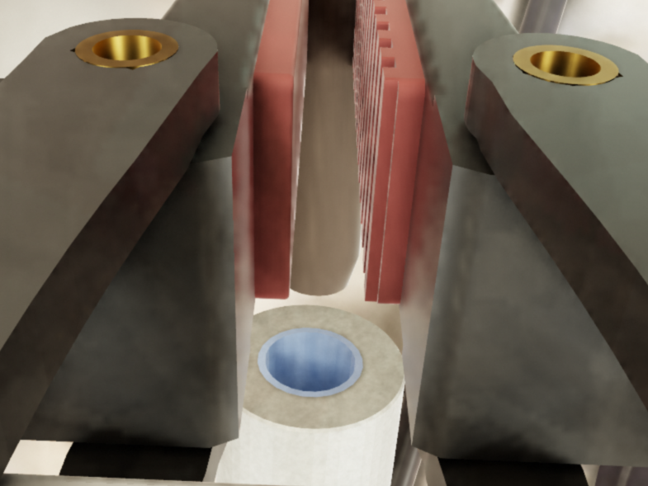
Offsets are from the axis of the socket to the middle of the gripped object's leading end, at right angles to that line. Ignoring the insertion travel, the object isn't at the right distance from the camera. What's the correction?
Bring it closer to the camera.

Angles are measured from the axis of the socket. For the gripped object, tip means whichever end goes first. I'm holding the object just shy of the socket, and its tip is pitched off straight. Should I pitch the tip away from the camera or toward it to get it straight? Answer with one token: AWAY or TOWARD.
AWAY

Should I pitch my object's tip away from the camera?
Yes.

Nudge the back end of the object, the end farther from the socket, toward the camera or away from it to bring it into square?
Toward the camera
